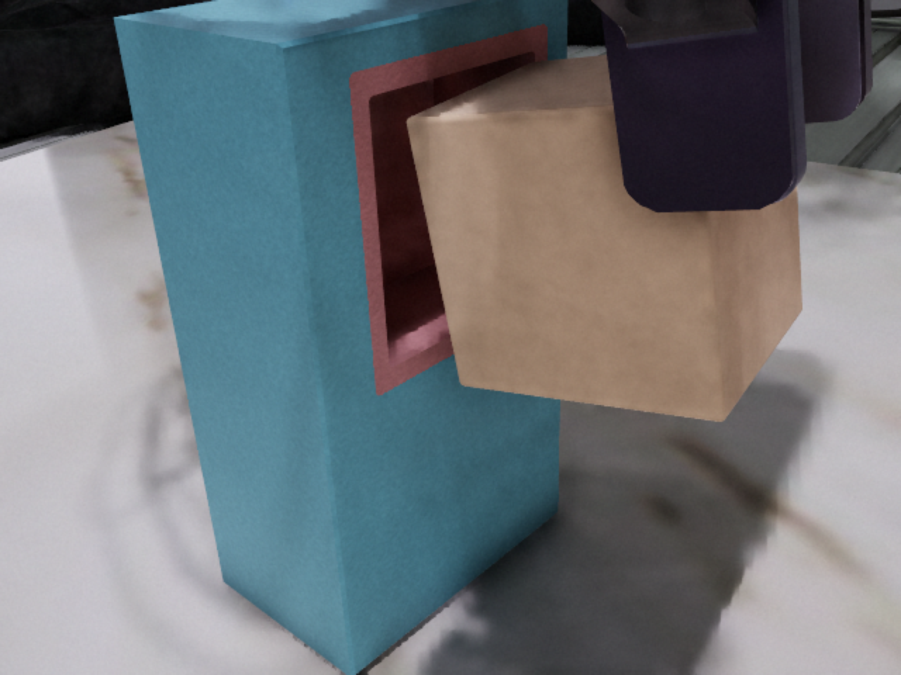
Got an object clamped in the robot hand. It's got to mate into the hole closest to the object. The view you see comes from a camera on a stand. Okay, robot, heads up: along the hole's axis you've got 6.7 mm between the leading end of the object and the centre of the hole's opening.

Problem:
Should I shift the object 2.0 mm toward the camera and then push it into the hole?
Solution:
No. Swing the object's rear end 12° down in the image and 3° toward the camera, pivoting on its leading end. Roll it 2° clockwise, as seen from its rear end. Then make that move, and slide it straight in.
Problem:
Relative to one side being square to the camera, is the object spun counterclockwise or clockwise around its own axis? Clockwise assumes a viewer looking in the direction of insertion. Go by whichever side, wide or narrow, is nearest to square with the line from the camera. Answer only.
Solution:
counterclockwise
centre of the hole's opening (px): (463, 207)
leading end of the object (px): (496, 219)
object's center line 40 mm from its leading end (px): (706, 222)
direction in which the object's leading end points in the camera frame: [-0.81, -0.09, 0.58]
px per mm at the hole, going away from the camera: 3.4
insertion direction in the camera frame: [-0.74, -0.29, 0.61]
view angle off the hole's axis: 51°
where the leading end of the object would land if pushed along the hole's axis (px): (469, 211)
